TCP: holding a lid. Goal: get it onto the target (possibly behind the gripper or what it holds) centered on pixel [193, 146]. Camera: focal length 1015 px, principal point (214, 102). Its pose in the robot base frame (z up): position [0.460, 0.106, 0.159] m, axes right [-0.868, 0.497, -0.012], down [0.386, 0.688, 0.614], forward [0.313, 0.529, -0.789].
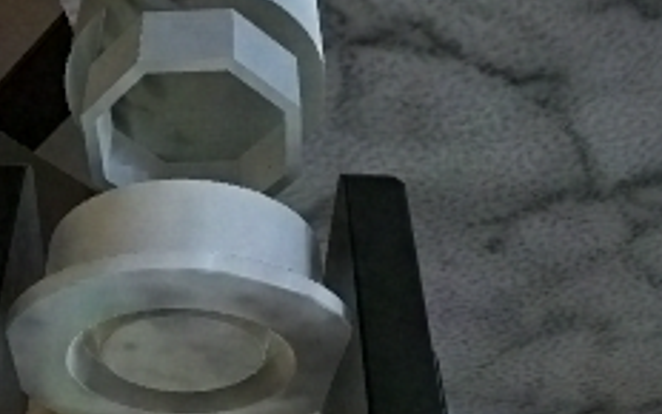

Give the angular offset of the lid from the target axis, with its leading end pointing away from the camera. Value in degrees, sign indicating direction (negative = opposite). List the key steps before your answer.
If it were straight, the lid would be seen about 47° from end-on
It's seen about 58° from end-on
Its rear end leans 58 - 47 = 11° away from the camera, so its leading end points towards the camera
=> -11
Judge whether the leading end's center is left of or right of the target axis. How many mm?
left, 0.3 mm
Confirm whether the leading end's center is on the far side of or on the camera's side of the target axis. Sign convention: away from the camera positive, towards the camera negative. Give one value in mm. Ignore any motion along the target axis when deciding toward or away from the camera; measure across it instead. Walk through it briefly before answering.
Leading end at (185, 258), target at (193, 146)
Gap along the axis ≈ 3.6 mm
Pushed straight on, it lands at (186, 233)
Its miss has a component of 87.2 px away from the camera
Scale that way ≈ 7.08 px/mm
Offset = 87.2 / 7.08 = 12.3 mm
=> +12.3
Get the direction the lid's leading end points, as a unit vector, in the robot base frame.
[-0.10, -0.17, -0.98]
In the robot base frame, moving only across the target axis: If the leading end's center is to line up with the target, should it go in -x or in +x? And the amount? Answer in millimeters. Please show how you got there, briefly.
Move right ≈ 0.3 mm, along [-0.84, 0.54, 0.00]
Move away from the camera ≈ -12.3 mm, along [0.54, 0.84, 0.00]
x: 0.3 × -0.84 + -12.3 × 0.54 = -6.9 mm
=> -x, 6.9 mm
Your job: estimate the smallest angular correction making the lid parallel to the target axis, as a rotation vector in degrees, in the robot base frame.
[10, -6, 0]
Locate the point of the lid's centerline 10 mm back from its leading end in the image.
(182, 345)
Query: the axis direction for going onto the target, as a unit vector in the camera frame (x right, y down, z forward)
[0.01, -0.61, 0.79]
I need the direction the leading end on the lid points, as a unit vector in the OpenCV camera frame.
[0.01, -0.76, 0.65]
